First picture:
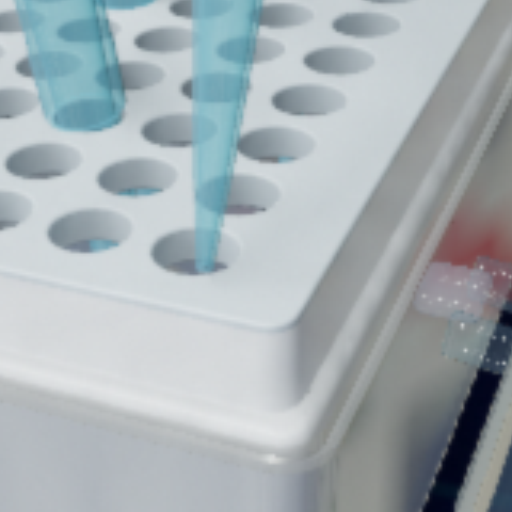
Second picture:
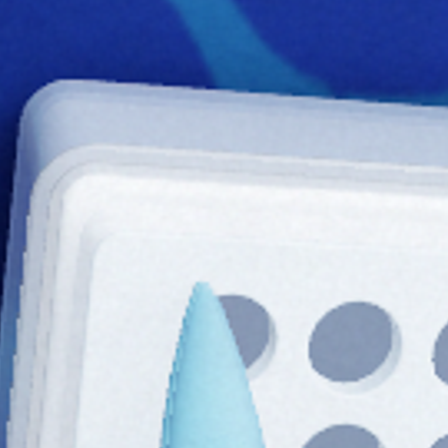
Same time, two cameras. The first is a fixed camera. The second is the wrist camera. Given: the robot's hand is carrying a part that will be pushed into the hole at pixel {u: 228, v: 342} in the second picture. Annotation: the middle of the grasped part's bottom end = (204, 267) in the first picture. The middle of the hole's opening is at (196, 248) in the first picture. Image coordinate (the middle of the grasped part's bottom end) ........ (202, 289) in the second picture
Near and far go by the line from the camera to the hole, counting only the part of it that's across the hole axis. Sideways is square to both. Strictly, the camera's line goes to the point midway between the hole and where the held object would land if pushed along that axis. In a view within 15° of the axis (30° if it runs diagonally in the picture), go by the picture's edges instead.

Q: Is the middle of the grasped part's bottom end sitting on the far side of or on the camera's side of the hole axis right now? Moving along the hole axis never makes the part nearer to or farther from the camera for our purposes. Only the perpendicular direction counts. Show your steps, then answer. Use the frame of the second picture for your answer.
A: The second picture: leading end at (202, 289), hole at (228, 342)
The first picture: leading end at (204, 267), hole at (196, 248)
Let g be the gap along the axis, d the offset away from the second picture's camera, and s the offset to the right in the second picture
s ≈ 0.0 mm
In the second picture it looks -4.8 mm out along the axis: 0.28 g + 0.96 d = -4.8
In the first picture it looks -1.6 mm out along the axis: 0.84 g + 0.54 d - 0.07 s = -1.6
Solving: g = 1.6 mm, d = -5.5 mm
Answer: camera's side
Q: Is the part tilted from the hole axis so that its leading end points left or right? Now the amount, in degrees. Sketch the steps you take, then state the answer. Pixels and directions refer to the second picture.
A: Leading end at (202, 289)
30 mm back along its center line: (209, 399)
If it were straight, that would be at (253, 390)
The difference has a component of 43.5 px left
At about 14.7 px/mm, that's 43.5 / 14.7 = 3.0 mm
Its rear end leans asin(3.0 / 30) = 6° that way, so its leading end points right
Answer: right, 6 degrees
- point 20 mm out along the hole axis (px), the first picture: (187, 41)
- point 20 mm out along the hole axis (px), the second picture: (263, 411)
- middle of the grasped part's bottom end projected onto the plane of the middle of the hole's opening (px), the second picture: (200, 285)
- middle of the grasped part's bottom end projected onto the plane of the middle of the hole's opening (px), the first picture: (205, 282)
